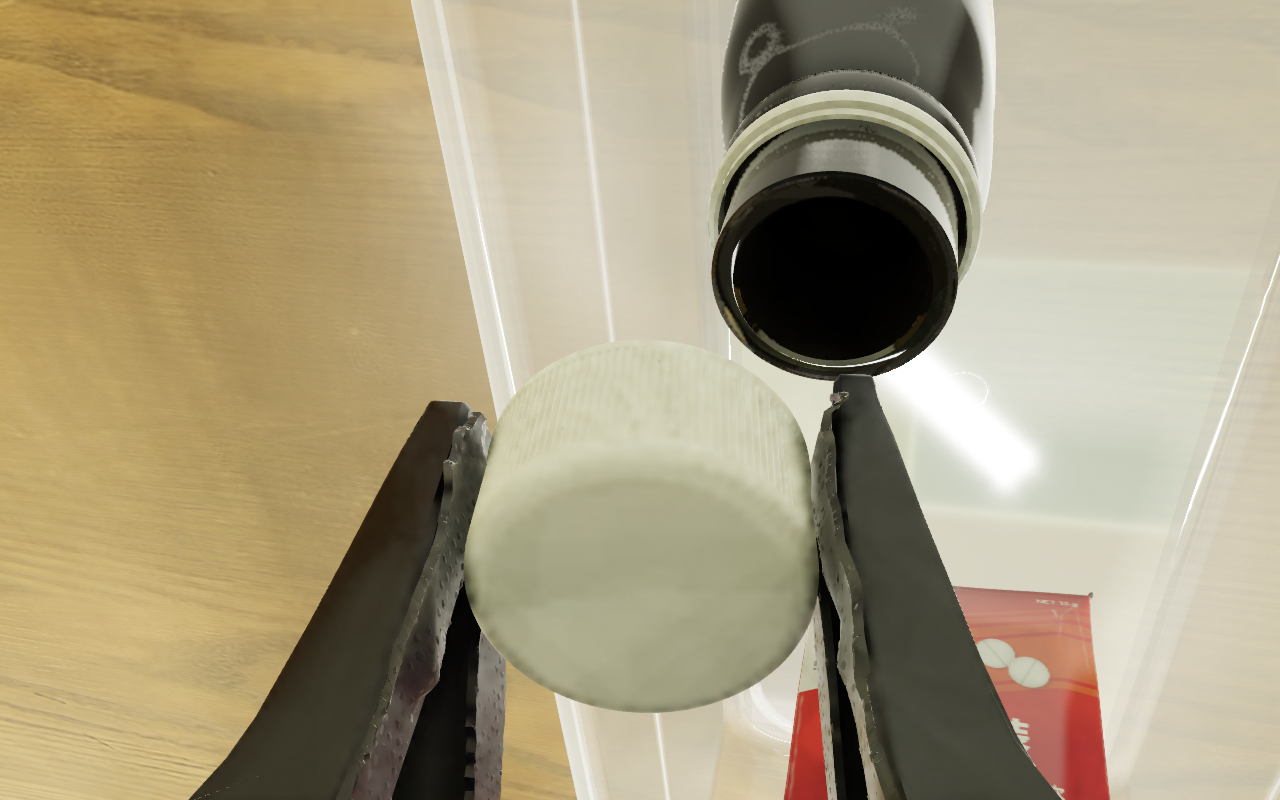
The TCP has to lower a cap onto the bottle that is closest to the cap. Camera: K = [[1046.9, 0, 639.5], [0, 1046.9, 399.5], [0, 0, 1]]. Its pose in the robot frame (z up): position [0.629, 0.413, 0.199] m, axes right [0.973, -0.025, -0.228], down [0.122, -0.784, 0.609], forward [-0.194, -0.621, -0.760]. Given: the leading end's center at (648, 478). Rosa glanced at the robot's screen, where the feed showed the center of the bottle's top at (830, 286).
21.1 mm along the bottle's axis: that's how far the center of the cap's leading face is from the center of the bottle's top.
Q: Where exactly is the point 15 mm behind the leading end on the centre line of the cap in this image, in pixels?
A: (639, 590)

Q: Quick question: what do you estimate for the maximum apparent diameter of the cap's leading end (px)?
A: 321 px

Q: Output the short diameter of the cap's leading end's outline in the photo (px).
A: 257 px

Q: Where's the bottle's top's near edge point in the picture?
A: (864, 176)

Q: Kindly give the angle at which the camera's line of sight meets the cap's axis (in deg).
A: 37 deg

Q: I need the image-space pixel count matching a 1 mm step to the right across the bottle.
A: 10.1

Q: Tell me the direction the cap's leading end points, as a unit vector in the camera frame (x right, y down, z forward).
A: [0.05, -0.54, 0.84]

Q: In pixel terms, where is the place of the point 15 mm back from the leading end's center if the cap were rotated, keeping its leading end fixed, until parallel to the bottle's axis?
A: (607, 600)

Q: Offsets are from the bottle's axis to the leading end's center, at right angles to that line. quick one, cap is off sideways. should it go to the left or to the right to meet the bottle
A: to the right

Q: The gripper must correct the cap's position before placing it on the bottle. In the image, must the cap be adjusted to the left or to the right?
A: To the right

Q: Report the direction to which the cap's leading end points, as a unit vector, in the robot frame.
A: [-0.18, -0.10, -0.98]

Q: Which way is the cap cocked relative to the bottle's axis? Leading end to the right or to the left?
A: Left

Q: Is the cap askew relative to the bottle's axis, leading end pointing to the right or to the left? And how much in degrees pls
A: Left, 9 deg

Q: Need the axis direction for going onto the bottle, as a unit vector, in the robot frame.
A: [0.00, 0.00, -1.00]

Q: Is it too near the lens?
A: No

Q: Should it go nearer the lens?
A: Yes

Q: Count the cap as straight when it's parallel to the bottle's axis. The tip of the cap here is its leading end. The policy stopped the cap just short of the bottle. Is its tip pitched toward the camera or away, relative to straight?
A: Its tip is pitched away from the camera.

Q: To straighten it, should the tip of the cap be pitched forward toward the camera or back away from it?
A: The tip should be pitched forward toward the camera.

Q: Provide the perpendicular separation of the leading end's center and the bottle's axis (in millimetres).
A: 16.8 mm

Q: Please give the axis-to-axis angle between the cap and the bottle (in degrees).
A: 12 deg
